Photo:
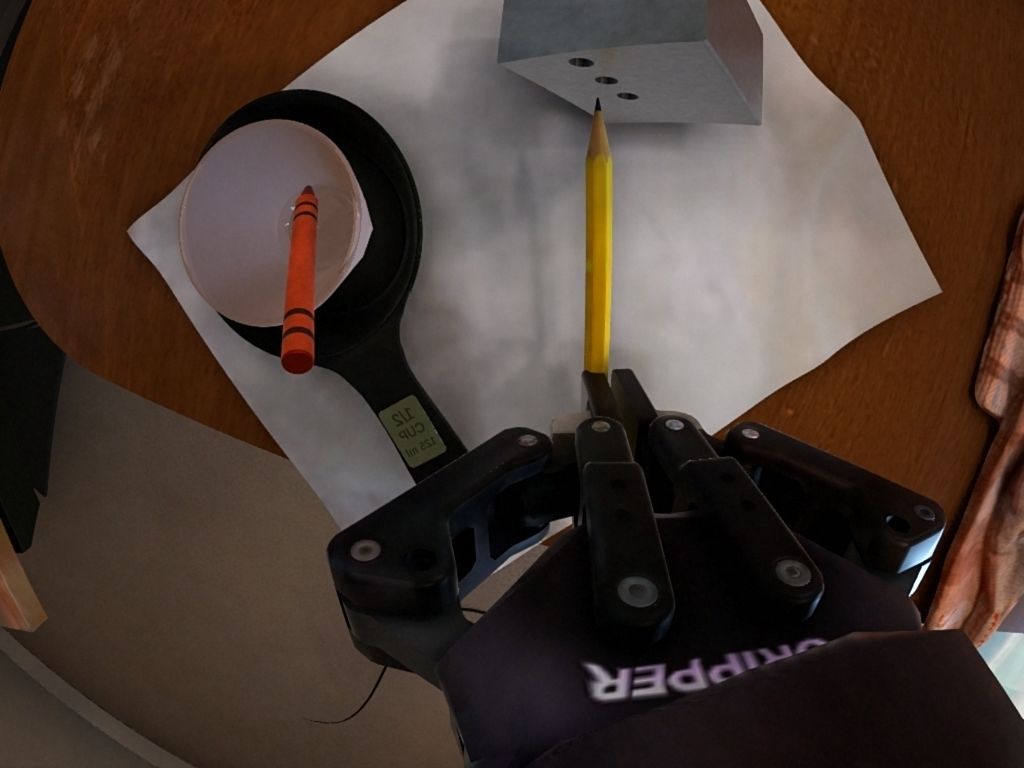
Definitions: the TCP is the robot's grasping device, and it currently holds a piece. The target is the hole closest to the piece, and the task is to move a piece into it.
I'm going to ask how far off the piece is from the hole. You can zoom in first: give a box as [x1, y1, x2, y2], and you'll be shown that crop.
[510, 0, 690, 180]
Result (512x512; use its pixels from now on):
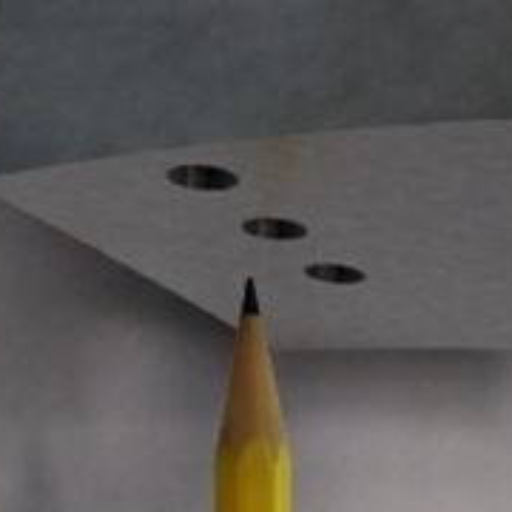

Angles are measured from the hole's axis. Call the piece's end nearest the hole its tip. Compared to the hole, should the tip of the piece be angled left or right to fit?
Right.

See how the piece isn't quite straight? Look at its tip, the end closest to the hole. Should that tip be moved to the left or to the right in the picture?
Right

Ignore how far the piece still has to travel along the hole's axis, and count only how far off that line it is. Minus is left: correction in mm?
2.1 mm

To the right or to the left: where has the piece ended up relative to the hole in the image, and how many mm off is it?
To the left, 2.1 mm

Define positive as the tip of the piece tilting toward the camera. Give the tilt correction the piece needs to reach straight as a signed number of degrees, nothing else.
-7

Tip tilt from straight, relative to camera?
7° toward the camera.

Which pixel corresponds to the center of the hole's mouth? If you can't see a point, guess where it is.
[274, 229]

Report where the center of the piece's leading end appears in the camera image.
[249, 276]

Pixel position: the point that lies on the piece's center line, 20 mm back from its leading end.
[252, 463]

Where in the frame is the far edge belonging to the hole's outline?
[273, 239]

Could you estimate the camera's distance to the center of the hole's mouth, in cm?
15.8 cm

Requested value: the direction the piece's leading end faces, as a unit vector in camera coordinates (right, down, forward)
[-0.02, -0.94, -0.35]

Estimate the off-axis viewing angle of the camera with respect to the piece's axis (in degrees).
79 deg

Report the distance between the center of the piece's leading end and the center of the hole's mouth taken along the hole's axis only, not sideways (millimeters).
4.6 mm

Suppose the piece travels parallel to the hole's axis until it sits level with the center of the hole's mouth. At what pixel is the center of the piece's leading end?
[252, 236]

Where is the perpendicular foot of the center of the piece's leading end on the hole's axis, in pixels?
[271, 270]

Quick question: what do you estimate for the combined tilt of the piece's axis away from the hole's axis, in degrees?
9 deg
